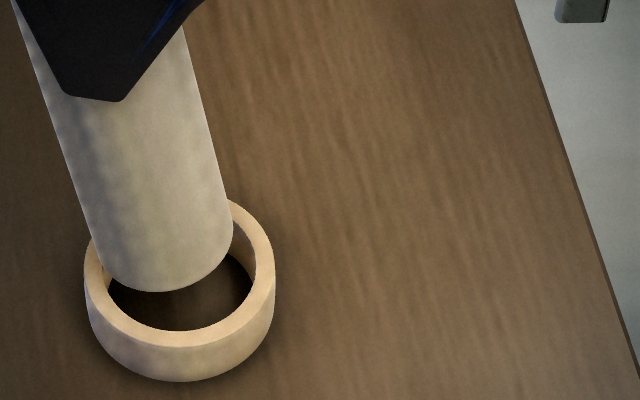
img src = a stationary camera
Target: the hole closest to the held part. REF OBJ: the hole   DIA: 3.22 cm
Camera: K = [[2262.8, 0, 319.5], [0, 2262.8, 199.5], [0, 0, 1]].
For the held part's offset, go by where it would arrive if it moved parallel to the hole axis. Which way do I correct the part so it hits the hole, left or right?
right
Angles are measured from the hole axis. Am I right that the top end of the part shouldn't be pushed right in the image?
No
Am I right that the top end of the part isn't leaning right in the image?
Yes
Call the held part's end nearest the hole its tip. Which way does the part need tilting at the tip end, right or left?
Left
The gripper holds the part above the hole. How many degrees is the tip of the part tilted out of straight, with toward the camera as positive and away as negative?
+4°
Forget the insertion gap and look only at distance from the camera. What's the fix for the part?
Move it toward the camera.
